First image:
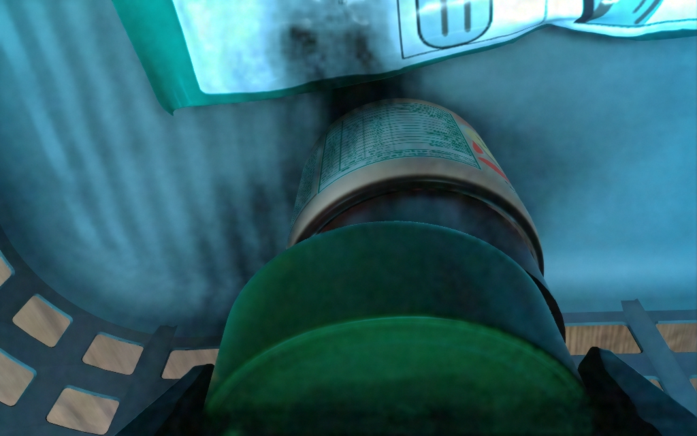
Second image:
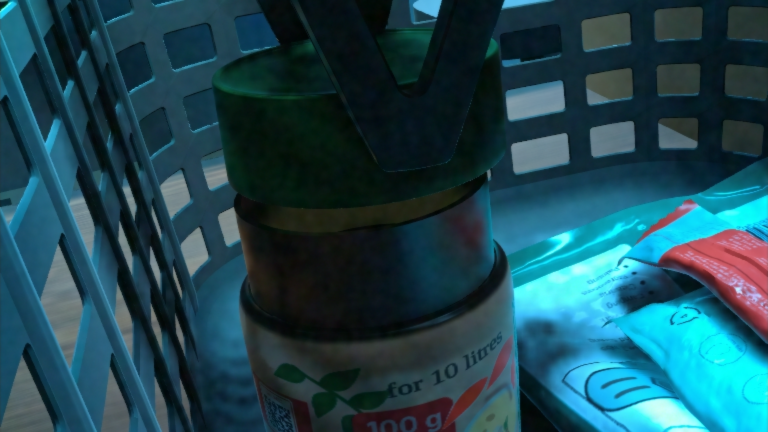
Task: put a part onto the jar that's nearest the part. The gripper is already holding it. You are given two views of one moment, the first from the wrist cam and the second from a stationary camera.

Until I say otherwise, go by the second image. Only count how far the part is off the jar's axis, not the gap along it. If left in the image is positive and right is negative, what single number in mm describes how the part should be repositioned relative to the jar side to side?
+2.4 mm
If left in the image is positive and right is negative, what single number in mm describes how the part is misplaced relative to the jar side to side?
-2.4 mm
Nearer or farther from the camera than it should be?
farther
